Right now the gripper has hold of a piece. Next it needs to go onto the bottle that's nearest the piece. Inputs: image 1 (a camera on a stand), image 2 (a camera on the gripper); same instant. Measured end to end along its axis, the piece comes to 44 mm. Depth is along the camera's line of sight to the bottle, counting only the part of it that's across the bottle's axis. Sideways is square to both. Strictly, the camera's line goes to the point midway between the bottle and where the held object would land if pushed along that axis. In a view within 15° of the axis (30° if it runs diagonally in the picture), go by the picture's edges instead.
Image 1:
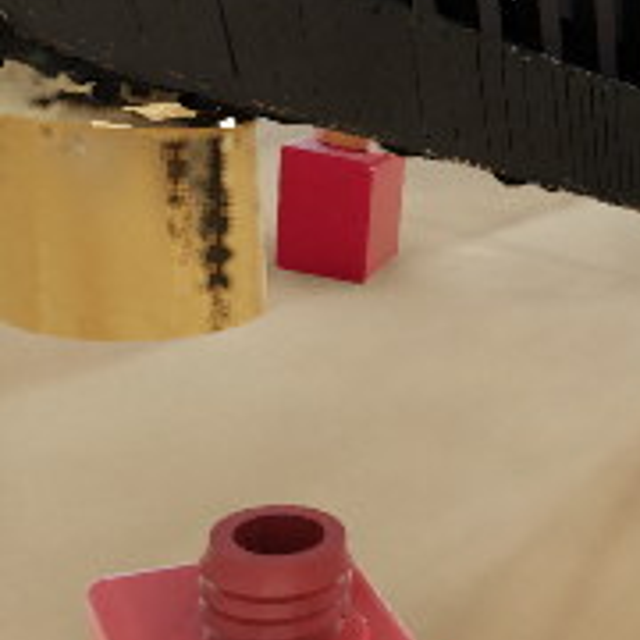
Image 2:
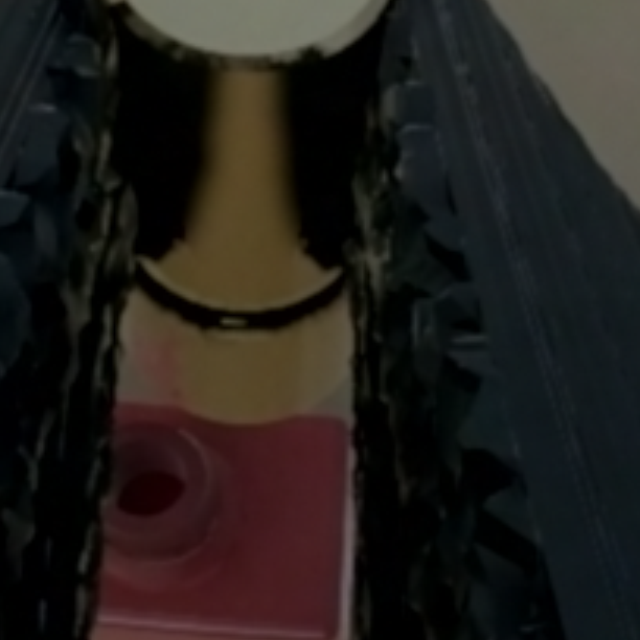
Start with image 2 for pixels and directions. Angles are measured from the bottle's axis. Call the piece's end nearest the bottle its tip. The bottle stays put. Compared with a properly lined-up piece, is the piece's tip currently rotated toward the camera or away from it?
The tip is rotated 2.6° toward the camera.

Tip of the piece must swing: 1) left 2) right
2

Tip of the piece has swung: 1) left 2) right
1

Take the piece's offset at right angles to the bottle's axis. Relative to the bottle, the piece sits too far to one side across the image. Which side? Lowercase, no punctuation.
right

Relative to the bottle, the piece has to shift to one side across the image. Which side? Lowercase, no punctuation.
left

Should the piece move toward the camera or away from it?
toward
